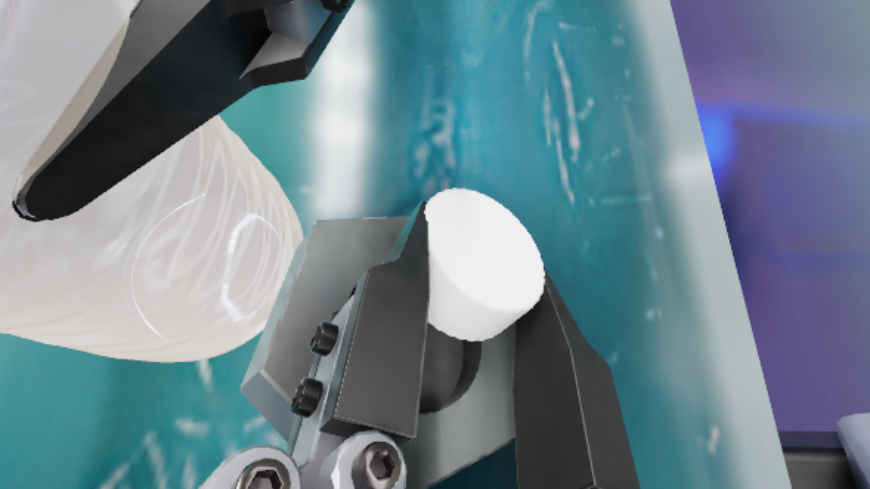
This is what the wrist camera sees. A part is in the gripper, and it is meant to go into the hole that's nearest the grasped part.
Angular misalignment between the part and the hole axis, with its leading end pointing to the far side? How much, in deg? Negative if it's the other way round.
-5.3

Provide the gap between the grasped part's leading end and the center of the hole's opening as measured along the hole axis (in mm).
8.4

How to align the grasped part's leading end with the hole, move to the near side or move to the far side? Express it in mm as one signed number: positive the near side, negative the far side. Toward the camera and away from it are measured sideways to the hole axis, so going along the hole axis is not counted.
13.0

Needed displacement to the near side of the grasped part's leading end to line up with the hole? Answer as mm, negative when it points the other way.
13.0

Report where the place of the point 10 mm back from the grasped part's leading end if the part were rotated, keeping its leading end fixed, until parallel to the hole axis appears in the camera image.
[478, 259]

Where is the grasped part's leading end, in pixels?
[456, 275]

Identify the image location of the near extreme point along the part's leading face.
[410, 305]

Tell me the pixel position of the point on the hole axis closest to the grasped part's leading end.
[436, 317]

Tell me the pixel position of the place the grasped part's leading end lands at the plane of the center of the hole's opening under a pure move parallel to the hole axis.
[440, 287]

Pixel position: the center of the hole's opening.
[419, 328]

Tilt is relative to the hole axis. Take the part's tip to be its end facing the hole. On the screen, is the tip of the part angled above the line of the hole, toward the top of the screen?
No

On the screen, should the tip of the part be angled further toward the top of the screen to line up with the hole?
Yes

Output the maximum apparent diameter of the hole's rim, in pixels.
159

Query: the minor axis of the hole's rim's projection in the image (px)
133
